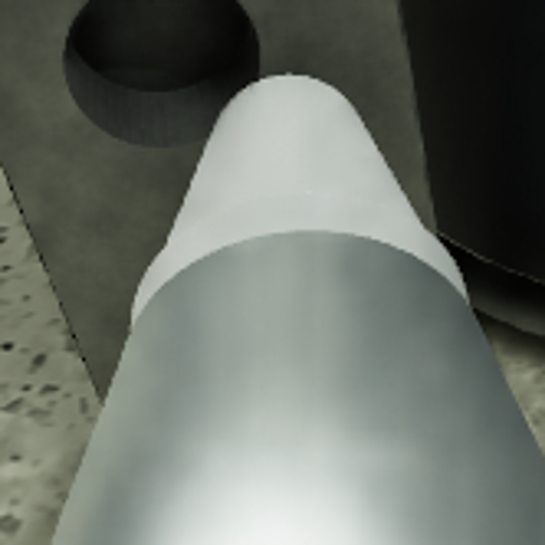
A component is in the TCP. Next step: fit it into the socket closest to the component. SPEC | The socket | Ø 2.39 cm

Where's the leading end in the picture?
[286, 129]

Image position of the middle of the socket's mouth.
[162, 63]

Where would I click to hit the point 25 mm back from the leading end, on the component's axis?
[295, 260]

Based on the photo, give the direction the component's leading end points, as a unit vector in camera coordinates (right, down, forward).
[-0.03, -0.79, 0.61]

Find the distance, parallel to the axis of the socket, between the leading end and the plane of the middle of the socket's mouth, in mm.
5.8 mm

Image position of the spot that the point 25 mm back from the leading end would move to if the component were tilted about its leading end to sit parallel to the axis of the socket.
[310, 259]

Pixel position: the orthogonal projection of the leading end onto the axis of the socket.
[165, 90]

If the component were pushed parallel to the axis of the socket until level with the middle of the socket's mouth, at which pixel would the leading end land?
[281, 102]

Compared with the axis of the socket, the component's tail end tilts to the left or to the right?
left

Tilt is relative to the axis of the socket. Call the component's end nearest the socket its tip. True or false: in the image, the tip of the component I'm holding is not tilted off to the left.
True

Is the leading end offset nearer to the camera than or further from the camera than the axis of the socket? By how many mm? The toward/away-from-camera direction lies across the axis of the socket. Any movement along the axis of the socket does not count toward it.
further, 7.7 mm

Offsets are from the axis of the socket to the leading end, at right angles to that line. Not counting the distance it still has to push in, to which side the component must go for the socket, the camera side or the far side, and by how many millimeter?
To the camera side, 7.7 mm.
